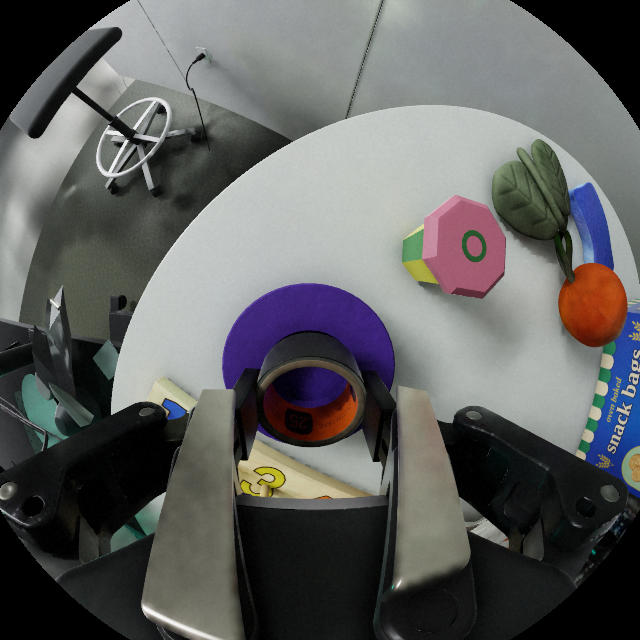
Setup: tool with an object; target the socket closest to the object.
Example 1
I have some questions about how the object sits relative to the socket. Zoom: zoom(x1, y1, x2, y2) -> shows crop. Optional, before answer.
zoom(230, 270, 390, 430)
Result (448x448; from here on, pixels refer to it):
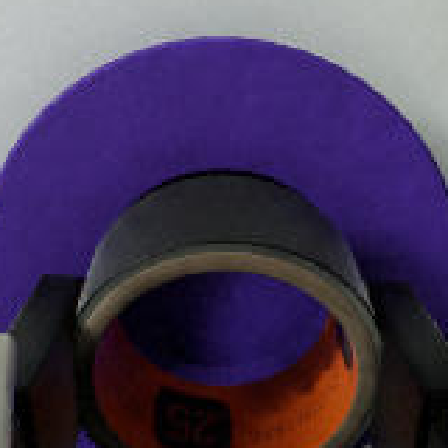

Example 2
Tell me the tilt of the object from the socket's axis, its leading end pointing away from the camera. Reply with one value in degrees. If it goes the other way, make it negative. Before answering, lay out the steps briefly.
If it were straight, the object would be seen about 21° from end-on
It's seen about 29° from end-on
Its back end leans 29 - 21 = 8° away from the camera, so its leading end points towards the camera
=> -8

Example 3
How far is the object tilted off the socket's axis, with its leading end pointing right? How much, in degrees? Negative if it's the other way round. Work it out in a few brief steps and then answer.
Leading end at (222, 298)
20 mm back along its center line: (222, 364)
If it were straight, that would be at (225, 346)
The difference has a component of 4.1 px left
At about 6.81 px/mm, that's 4.1 / 6.81 = 0.6 mm
Its back end leans asin(0.6 / 20) = 2° that way, so its leading end points right
=> 2

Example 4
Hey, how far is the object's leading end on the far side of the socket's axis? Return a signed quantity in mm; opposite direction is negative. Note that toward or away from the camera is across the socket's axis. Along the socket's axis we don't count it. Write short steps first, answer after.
Leading end at (222, 298), socket at (221, 291)
Gap along the axis ≈ 9.9 mm
Pushed straight in, it lands at (221, 279)
Its miss has a component of 12.0 px towards the camera
Scale that way ≈ 5.03 px/mm
Offset = 12.0 / 5.03 = 2.4 mm
=> -2.4

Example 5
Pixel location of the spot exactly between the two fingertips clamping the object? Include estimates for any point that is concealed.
(224, 334)

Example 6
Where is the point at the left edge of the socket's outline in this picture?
(94, 297)

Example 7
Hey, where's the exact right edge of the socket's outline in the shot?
(348, 283)

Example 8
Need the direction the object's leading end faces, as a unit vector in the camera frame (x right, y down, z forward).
[-0.04, -0.29, 0.96]

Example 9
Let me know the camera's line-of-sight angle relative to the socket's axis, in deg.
20

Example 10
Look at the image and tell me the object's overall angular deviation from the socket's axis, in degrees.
9
